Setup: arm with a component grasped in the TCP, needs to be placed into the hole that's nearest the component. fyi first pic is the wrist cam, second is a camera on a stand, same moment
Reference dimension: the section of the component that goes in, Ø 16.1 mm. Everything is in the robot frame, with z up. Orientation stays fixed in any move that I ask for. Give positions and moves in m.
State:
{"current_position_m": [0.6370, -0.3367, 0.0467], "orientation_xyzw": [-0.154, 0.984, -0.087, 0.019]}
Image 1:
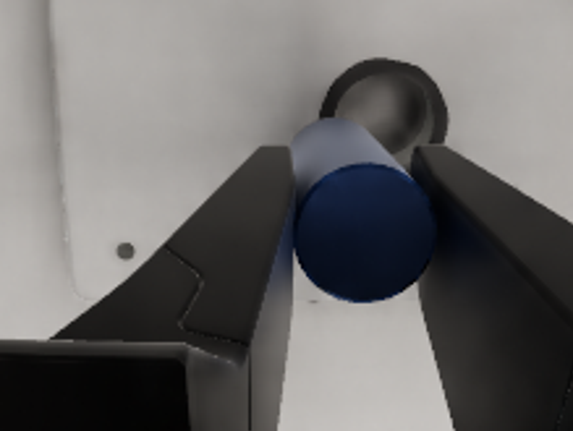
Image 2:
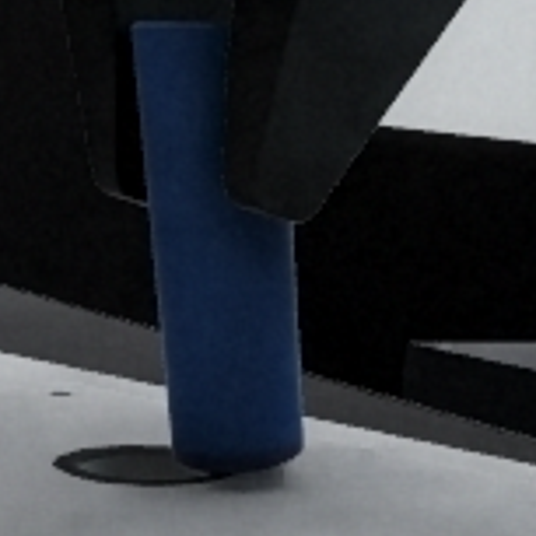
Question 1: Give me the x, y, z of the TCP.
[0.6370, -0.3367, 0.0467]
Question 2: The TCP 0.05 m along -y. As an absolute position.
[0.6370, -0.3867, 0.0467]
